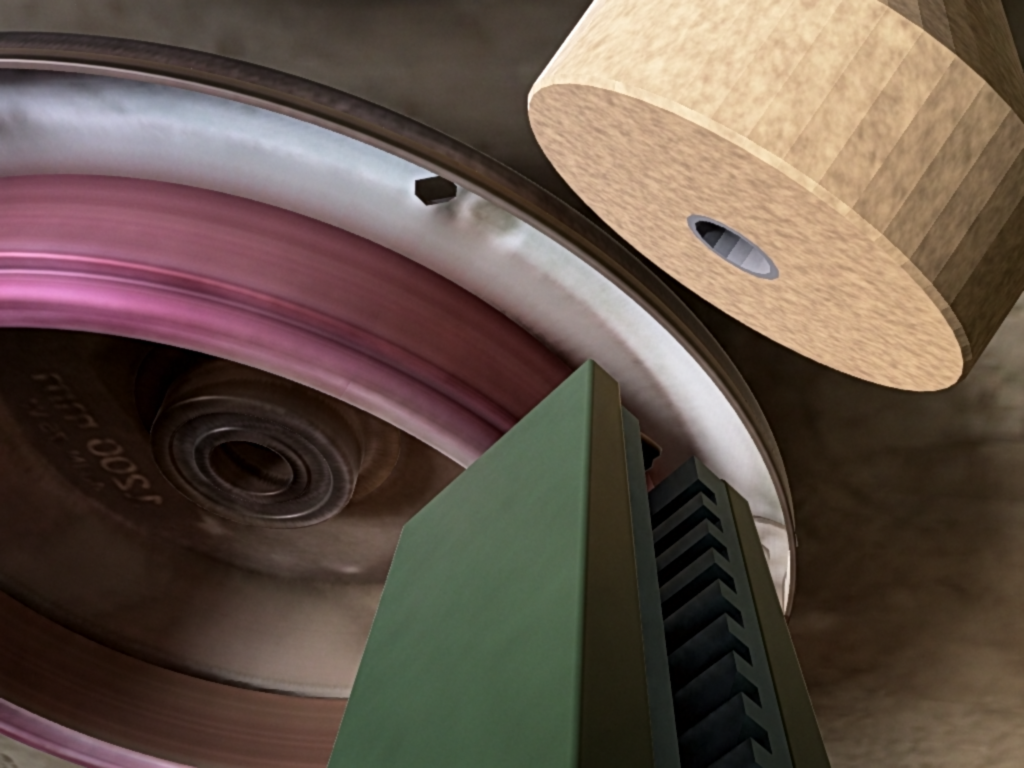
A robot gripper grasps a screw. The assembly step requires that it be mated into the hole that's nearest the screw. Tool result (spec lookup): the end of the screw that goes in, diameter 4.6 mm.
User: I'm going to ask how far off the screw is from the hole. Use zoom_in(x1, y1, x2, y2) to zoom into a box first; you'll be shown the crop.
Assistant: zoom_in(530, 190, 890, 550)
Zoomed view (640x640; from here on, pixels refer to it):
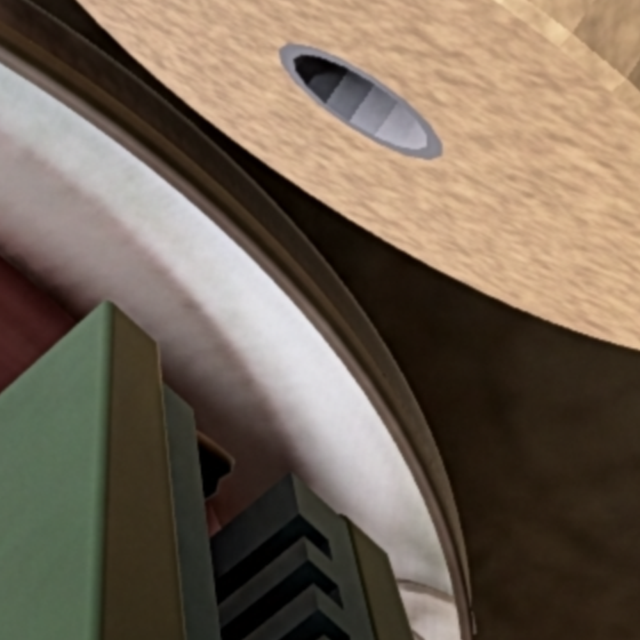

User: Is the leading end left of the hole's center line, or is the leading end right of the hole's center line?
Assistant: Right

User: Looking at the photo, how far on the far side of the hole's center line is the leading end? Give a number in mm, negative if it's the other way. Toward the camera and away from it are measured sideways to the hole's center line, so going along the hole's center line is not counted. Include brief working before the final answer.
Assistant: Leading end at (199, 435), hole at (359, 102)
Gap along the axis ≈ 17.7 mm
Pushed straight in, it lands at (399, 145)
Its miss has a component of 14.0 px farther from the camera
Scale that way ≈ 5.7 px/mm
Offset = 14.0 / 5.7 = 2.5 mm
Final answer: +2.5

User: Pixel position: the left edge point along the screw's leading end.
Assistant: (160, 407)

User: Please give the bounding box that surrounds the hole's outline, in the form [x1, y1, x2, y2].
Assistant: [293, 54, 426, 149]

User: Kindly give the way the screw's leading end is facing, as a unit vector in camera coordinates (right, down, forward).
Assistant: [0.59, -0.81, 0.03]

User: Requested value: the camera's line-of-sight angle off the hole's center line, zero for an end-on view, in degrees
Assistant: 74°

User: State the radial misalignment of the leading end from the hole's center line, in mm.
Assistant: 3.7 mm

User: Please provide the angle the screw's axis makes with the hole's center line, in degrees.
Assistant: 3°
